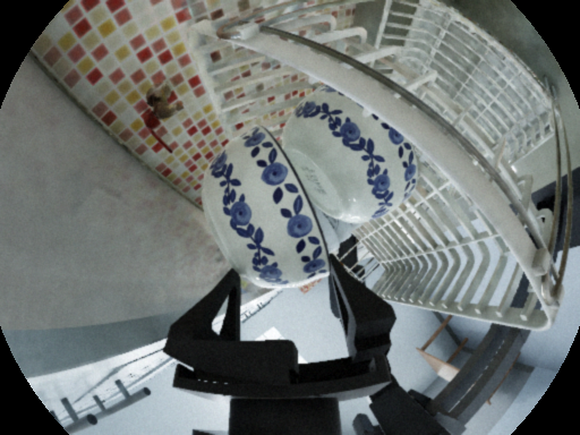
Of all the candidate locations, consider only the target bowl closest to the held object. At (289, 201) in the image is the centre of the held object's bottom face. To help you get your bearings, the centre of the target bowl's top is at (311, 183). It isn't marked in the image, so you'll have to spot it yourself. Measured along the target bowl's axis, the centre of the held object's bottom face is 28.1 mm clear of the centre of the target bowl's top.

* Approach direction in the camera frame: [0.77, -0.63, 0.14]
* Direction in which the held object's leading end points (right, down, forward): [0.90, -0.43, 0.12]
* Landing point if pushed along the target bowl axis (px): (311, 184)
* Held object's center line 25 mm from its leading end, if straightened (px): (269, 218)
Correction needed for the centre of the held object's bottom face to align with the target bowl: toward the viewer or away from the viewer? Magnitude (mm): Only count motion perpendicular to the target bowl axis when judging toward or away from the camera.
Can't tell exactly from this view: probably between 12.0 mm toward and 3.0 mm away. A closer look or another angle would help.
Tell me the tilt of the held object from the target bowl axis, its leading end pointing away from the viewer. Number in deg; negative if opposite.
-2
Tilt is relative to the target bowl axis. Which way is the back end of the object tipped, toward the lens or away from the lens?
Away from the lens
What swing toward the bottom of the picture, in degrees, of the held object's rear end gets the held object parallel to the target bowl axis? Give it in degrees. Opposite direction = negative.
14
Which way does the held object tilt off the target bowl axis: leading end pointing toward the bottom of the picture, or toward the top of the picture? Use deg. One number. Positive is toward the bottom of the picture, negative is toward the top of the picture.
14
